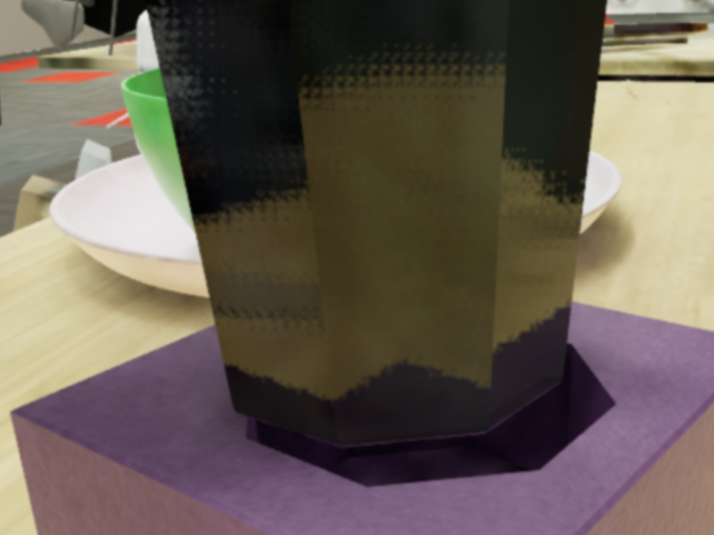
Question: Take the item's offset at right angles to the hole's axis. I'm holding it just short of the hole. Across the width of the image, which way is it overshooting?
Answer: To the left.
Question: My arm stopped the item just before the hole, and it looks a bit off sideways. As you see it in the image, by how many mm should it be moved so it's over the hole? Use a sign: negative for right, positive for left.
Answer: -4.8 mm
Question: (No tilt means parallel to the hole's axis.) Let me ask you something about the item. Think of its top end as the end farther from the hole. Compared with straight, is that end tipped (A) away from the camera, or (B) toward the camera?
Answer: A
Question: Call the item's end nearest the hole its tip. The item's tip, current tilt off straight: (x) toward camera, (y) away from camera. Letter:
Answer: x
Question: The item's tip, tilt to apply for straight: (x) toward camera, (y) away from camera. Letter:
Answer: y
